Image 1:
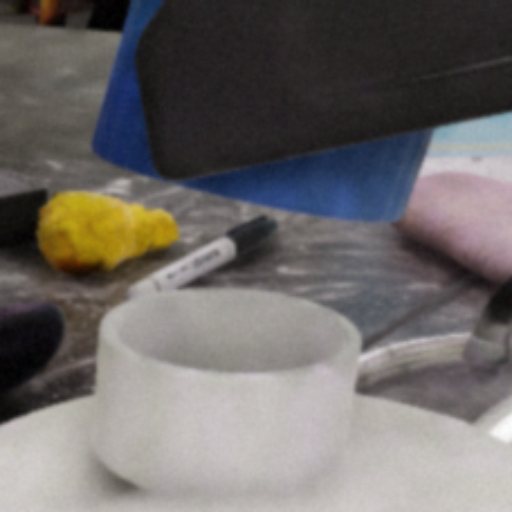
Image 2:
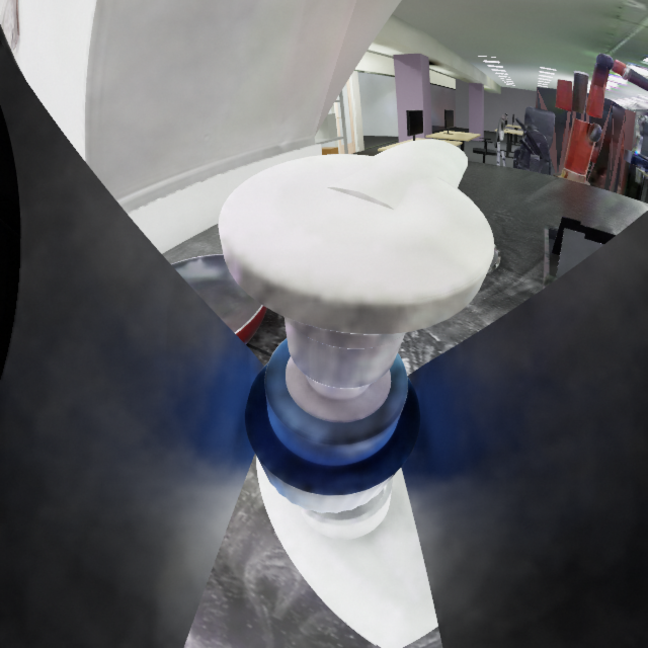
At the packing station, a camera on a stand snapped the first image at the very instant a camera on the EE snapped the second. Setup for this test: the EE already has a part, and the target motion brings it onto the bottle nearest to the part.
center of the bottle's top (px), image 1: [227, 328]
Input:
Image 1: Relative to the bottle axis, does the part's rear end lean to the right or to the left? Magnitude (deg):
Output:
right, 11 deg
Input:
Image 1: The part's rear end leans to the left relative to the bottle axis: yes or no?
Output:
no
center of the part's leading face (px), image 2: [329, 447]
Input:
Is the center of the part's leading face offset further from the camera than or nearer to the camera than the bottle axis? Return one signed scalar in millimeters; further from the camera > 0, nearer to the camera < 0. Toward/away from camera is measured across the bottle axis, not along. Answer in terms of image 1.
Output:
-2
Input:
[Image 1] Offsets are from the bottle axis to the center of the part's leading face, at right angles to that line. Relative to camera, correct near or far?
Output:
Far
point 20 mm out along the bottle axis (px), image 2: [335, 437]
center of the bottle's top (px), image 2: [341, 478]
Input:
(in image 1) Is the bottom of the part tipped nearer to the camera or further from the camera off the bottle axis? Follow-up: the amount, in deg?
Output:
nearer, 9 deg
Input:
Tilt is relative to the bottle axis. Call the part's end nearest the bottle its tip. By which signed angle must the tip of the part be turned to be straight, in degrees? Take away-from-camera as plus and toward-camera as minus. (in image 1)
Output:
+9°
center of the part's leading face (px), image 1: [240, 184]
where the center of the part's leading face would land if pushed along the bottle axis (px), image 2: [334, 477]
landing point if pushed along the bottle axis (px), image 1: [225, 334]
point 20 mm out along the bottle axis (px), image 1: [248, 135]
